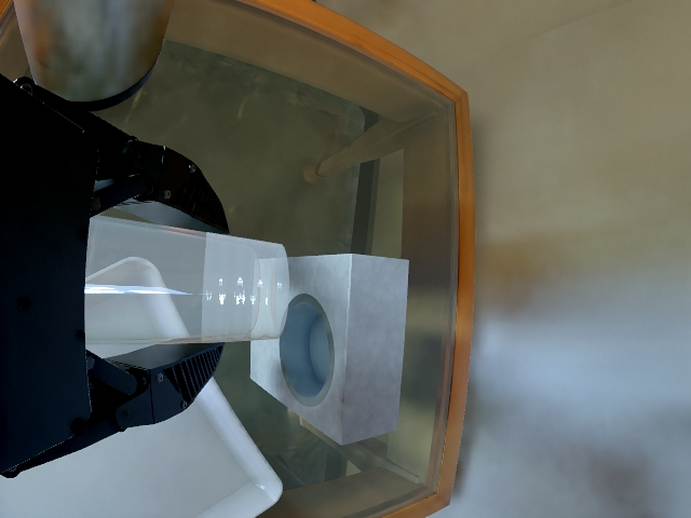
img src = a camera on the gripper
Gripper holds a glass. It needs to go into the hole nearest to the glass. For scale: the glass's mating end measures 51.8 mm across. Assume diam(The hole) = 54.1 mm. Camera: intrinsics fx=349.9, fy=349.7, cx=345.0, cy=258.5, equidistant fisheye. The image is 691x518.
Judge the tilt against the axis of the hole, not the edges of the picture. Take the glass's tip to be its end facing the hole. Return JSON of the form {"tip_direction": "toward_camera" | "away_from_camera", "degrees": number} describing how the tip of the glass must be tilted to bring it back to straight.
{"tip_direction": "away_from_camera", "degrees": 12}
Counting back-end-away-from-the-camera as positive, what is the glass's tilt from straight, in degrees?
12 degrees
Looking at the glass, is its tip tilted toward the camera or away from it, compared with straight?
toward
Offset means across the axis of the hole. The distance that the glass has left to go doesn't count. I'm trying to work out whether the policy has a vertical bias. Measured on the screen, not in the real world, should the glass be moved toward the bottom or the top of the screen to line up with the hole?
Bottom
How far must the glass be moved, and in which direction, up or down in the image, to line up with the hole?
31.9 mm down
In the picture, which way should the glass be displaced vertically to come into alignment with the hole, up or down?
Down
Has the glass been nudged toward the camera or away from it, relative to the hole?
Toward it
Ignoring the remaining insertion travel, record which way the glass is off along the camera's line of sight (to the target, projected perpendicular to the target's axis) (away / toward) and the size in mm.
Toward, 7.9 mm
